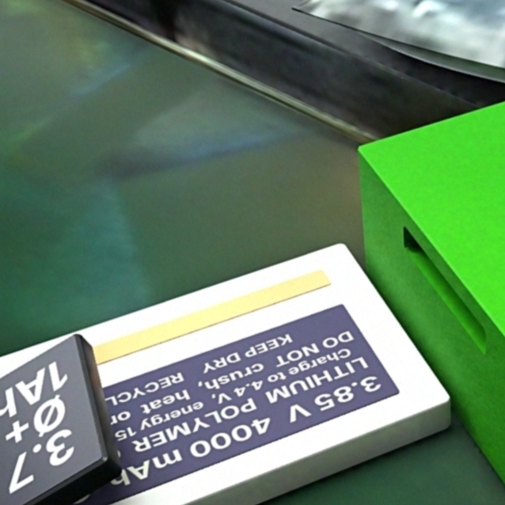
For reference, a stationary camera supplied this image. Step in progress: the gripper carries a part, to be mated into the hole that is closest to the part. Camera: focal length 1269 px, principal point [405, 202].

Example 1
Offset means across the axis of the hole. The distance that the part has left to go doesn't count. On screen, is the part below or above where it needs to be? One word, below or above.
above
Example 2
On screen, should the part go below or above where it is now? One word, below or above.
below
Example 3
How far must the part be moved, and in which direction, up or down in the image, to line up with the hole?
2 mm down
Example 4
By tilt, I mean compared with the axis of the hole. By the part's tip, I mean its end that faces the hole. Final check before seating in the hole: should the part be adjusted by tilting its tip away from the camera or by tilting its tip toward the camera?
It should be adjusted by tilting its tip 19° away from the camera.
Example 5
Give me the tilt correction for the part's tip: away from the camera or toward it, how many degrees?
Away from the camera, 19°
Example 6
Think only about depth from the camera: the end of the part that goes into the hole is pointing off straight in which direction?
Toward the camera
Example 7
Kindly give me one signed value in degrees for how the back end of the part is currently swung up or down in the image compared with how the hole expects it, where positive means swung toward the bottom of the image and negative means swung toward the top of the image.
+11°
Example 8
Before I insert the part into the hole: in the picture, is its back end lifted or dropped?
Dropped
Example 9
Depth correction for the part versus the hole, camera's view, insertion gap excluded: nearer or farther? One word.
nearer
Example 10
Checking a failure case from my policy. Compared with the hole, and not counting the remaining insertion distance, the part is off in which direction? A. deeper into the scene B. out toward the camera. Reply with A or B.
A
